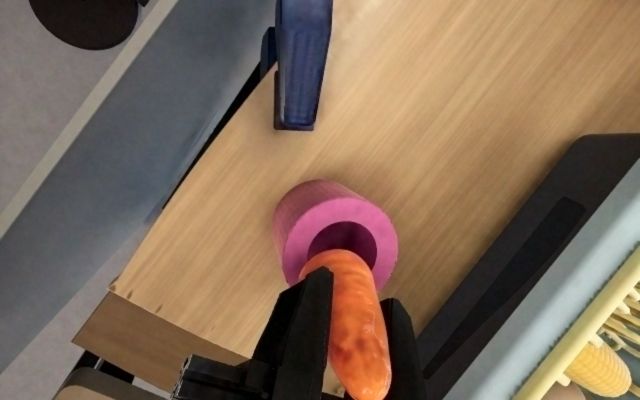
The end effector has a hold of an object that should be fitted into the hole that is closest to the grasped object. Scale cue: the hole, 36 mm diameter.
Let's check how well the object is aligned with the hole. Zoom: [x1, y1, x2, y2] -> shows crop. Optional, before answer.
[170, 120, 450, 400]
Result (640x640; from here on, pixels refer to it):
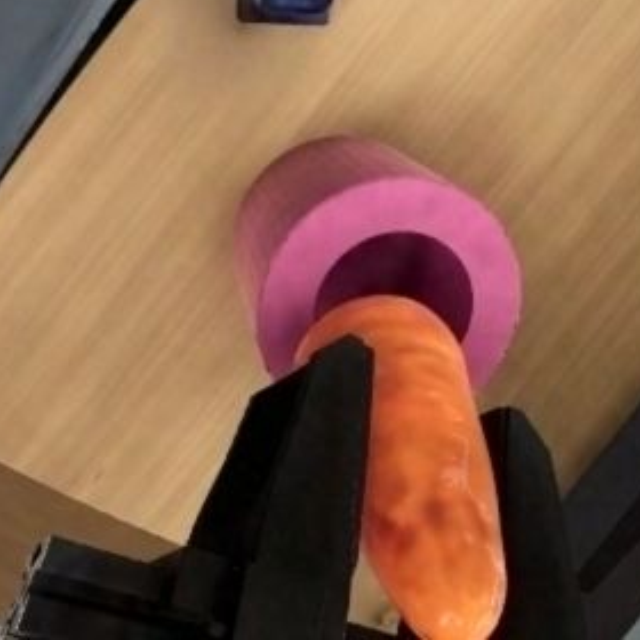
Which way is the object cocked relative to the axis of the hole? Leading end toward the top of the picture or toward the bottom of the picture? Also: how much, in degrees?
up, 9.5°
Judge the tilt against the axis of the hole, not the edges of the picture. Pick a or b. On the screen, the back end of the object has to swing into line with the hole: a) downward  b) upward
b
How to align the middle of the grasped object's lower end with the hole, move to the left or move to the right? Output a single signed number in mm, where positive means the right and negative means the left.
8.5
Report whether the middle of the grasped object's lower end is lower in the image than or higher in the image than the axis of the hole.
lower
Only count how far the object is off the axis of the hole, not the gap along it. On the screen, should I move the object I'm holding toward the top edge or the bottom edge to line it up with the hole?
top
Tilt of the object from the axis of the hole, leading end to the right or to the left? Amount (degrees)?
right, 3.8°
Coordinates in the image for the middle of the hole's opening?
(394, 311)
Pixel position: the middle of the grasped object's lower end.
(372, 360)
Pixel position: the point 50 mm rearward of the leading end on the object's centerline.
(447, 579)
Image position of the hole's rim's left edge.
(312, 320)
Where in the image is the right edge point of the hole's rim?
(473, 304)
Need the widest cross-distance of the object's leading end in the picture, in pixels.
160 px
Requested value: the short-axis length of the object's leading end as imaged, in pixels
128 px
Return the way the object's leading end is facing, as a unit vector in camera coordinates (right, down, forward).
[-0.17, -0.38, 0.91]
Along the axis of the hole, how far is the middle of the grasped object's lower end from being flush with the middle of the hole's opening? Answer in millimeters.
12.1 mm
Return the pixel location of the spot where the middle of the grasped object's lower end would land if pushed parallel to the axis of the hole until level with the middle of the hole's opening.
(356, 335)
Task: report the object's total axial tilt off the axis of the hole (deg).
10.2°
